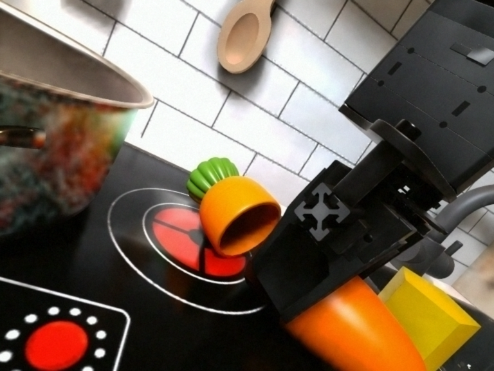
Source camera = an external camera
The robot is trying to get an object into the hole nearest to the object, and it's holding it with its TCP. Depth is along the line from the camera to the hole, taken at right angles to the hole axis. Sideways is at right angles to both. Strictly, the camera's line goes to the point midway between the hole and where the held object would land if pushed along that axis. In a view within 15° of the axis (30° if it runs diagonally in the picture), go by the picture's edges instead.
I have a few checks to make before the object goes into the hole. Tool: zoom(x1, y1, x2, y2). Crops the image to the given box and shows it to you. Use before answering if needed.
zoom(190, 101, 460, 371)
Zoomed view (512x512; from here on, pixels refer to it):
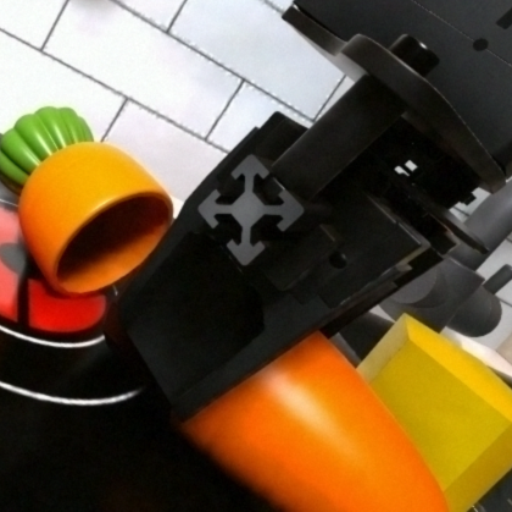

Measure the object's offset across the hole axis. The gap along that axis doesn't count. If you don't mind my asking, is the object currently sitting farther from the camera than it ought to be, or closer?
farther

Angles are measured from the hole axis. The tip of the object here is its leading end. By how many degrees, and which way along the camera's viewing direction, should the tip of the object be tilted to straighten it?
1.7° toward the camera

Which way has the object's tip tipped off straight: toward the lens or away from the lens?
Away from the lens, by 1.7°.

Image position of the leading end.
x=151, y=293

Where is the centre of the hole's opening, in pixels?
x=115, y=246

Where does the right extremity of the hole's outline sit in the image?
x=167, y=205

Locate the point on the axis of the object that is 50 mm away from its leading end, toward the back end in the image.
x=340, y=461

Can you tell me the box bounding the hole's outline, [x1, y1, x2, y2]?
[57, 196, 168, 291]

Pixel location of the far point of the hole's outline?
x=132, y=269

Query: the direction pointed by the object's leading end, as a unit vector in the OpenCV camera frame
[-0.66, -0.48, 0.58]

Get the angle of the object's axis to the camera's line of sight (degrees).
66.9°

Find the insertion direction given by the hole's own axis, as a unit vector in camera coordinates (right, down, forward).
[-0.52, -0.62, 0.59]

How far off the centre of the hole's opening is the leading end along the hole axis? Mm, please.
13.9 mm

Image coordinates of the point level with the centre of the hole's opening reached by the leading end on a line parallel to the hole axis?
x=120, y=252

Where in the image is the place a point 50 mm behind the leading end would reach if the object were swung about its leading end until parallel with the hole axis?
x=305, y=499

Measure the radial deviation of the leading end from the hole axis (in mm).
4.3 mm
